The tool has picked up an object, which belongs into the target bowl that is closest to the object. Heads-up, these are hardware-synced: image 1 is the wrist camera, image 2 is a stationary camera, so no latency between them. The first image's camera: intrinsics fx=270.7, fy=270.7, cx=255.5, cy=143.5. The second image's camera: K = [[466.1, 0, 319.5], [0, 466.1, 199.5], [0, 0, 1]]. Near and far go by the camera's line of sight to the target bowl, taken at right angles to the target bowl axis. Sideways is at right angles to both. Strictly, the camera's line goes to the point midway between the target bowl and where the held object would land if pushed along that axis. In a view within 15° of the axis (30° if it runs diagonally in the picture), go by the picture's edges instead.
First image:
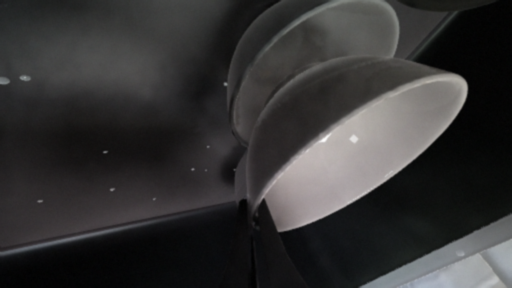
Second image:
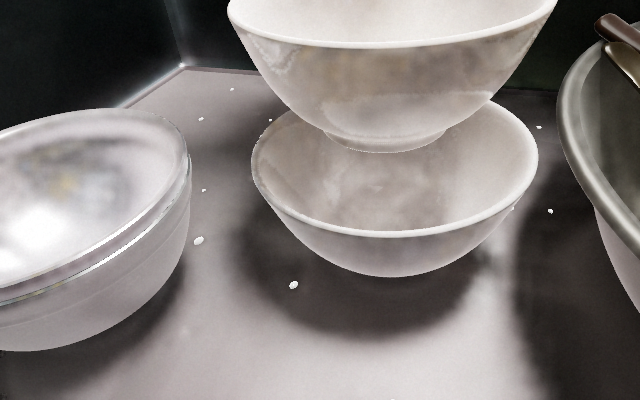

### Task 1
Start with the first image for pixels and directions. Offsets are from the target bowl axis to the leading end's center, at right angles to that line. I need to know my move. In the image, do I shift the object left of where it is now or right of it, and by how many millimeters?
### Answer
Right of it, 9.9 mm
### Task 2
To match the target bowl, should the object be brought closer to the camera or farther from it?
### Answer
Farther
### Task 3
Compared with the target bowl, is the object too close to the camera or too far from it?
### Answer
Too close
